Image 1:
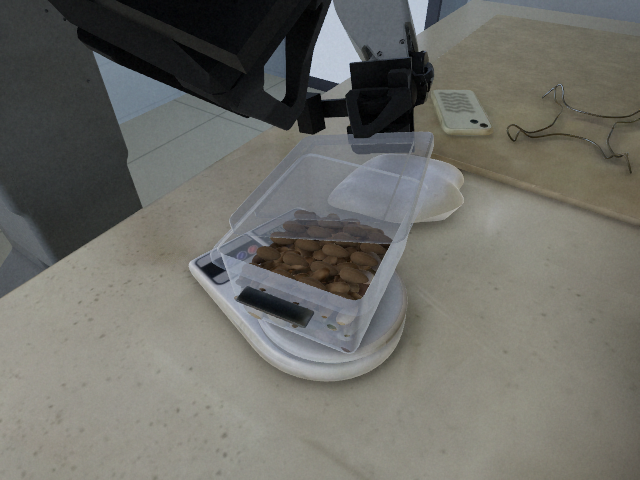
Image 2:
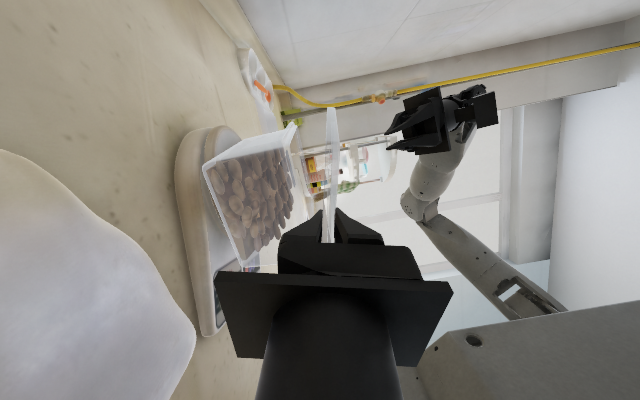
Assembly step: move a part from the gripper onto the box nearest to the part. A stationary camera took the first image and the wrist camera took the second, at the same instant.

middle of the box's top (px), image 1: (328, 213)
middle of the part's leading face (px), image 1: (343, 182)
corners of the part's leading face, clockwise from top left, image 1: (306, 144), (435, 141), (404, 245), (226, 234)
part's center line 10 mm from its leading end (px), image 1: (341, 171)
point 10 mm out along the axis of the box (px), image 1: (328, 203)
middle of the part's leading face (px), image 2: (324, 177)
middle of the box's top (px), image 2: (304, 182)
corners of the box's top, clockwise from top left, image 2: (296, 124), (313, 201), (316, 266), (287, 144)
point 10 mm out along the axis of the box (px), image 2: (313, 181)
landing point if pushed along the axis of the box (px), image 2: (303, 181)
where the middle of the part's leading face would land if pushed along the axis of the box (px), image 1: (342, 205)
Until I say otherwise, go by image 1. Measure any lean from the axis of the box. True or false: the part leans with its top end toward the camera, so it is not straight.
False
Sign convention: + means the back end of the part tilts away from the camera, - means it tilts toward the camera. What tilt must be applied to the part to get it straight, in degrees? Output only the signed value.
-9
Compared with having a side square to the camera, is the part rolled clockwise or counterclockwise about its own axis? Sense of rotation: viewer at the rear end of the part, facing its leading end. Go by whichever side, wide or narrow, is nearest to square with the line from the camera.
clockwise
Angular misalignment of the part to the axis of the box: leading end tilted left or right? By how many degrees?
9° right
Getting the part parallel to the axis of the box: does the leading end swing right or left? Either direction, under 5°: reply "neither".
left
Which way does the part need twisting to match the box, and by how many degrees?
Clockwise, 7°
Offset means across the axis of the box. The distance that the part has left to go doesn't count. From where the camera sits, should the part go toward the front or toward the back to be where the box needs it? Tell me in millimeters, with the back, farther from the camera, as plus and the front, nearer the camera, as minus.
-10.2 mm
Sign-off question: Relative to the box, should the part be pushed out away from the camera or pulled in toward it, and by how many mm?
In toward the camera, 10.2 mm
